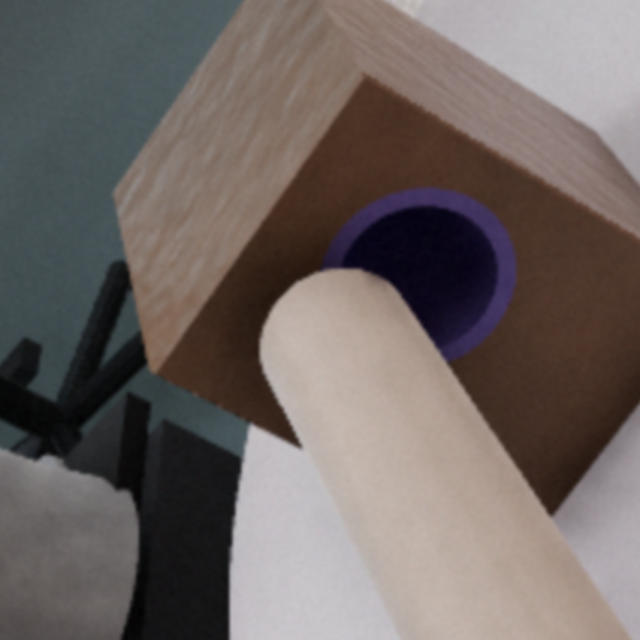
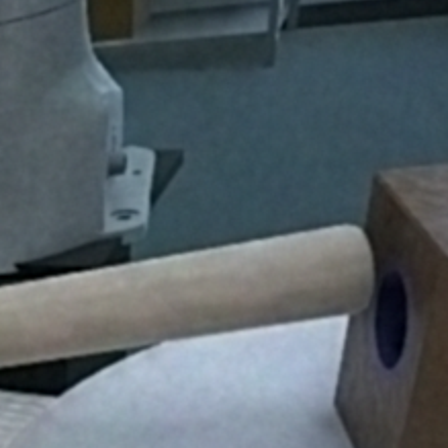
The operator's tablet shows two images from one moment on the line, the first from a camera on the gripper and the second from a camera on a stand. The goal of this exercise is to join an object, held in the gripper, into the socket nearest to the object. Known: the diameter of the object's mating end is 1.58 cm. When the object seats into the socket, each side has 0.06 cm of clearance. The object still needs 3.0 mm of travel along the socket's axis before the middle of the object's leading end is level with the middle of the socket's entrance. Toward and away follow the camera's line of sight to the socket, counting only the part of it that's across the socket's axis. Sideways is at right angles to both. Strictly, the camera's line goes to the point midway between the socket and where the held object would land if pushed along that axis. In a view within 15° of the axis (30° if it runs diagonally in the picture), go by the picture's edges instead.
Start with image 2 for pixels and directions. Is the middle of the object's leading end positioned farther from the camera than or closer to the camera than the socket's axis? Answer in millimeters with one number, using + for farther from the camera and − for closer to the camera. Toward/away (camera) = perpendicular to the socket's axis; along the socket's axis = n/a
4.4
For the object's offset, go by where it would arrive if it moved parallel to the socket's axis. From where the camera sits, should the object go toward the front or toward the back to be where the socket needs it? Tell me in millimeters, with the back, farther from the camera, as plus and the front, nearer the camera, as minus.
-4.4 mm
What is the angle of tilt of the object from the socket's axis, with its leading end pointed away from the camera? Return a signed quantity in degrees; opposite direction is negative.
-1
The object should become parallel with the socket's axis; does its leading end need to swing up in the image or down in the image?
down
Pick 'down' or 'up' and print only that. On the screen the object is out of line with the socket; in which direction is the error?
up
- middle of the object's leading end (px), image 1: (329, 328)
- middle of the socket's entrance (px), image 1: (418, 281)
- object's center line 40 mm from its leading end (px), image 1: (466, 562)
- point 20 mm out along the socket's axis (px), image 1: (466, 376)
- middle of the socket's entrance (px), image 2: (390, 320)
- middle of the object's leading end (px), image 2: (363, 267)
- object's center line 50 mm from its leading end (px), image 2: (60, 316)
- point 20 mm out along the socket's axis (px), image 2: (256, 327)
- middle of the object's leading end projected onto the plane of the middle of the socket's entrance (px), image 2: (384, 266)
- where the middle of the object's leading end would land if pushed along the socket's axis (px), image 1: (324, 314)
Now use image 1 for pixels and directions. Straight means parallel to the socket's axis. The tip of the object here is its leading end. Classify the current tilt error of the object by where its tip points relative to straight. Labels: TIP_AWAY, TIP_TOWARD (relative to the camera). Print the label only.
TIP_TOWARD
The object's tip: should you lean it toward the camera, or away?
away
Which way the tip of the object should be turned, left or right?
It should be turned to the right.
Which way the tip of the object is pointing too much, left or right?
It points too much to the left.
